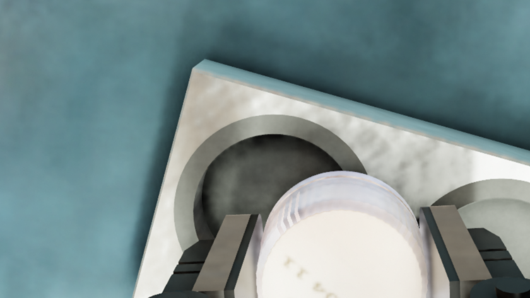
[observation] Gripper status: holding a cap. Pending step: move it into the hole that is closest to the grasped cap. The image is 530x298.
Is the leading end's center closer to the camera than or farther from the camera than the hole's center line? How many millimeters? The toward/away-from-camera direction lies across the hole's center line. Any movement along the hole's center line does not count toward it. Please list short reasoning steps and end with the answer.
Leading end at (341, 247), hole at (274, 213)
Gap along the axis ≈ 1.4 mm
Pushed straight in, it lands at (341, 245)
Its miss has a component of 26.4 px farther from the camera
Scale that way ≈ 4.61 px/mm
Offset = 26.4 / 4.61 = 5.7 mm
=> Farther, 5.7 mm
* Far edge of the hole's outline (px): (269, 291)
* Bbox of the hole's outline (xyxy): [193, 133, 355, 291]
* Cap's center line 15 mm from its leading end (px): (342, 278)
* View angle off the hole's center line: 19 degrees
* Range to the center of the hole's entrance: 15.5 cm
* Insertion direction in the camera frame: [0.01, -0.14, 0.99]
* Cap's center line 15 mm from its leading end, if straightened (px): (343, 278)
